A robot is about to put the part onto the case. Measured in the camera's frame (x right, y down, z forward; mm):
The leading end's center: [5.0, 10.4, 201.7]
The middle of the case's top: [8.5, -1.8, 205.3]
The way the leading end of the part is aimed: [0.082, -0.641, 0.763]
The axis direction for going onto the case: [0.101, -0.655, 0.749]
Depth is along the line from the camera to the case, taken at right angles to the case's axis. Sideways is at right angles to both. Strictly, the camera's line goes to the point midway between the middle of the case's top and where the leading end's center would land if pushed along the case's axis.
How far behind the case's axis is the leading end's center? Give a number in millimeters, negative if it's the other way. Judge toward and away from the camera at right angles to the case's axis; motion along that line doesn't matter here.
7

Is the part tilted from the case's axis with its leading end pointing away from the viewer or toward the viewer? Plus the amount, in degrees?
1 deg away

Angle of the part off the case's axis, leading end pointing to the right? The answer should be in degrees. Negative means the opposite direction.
-1

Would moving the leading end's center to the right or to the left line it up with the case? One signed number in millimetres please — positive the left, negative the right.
-2
